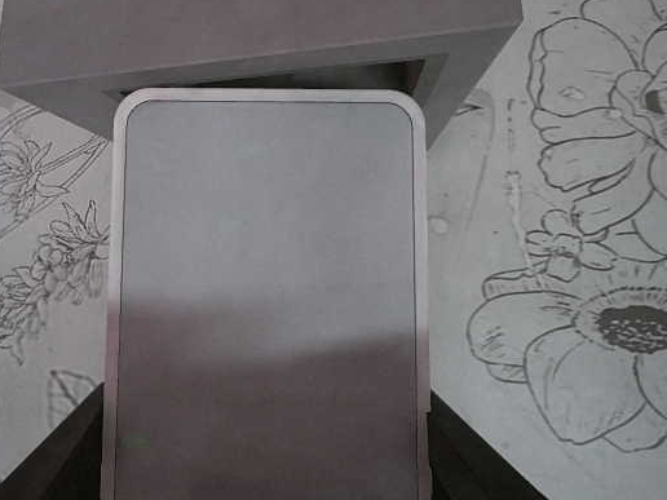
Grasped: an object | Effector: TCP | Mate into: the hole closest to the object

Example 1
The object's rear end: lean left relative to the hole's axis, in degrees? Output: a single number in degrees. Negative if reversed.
0
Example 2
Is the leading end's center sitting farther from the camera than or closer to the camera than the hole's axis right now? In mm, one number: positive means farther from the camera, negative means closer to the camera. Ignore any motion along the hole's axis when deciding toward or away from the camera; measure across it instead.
-5.6
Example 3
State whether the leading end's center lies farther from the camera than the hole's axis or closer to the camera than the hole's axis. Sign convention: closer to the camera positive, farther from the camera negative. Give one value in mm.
5.6
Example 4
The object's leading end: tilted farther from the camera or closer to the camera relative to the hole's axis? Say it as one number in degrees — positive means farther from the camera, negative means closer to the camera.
-5
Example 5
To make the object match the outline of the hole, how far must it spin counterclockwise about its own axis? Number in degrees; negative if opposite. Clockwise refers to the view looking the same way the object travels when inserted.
14
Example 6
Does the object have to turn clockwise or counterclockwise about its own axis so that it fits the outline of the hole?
Counterclockwise
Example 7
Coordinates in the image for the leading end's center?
[267, 102]
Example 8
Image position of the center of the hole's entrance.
[268, 99]
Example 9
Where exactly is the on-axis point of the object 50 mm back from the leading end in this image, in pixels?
[265, 312]
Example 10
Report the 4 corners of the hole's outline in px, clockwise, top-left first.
[117, 91], [426, 58], [408, 107], [167, 126]
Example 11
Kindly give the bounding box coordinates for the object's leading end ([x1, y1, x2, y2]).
[128, 86, 410, 115]
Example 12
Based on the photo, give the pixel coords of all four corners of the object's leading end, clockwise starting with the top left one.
[128, 86], [410, 88], [378, 115], [155, 113]
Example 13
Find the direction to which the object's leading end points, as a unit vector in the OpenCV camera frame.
[0.01, -1.00, 0.07]
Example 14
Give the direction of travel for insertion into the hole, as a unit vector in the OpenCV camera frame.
[0.01, -0.99, 0.17]
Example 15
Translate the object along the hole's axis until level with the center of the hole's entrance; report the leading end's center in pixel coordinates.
[267, 90]
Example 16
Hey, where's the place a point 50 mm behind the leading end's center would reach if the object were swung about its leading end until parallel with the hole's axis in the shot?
[266, 317]
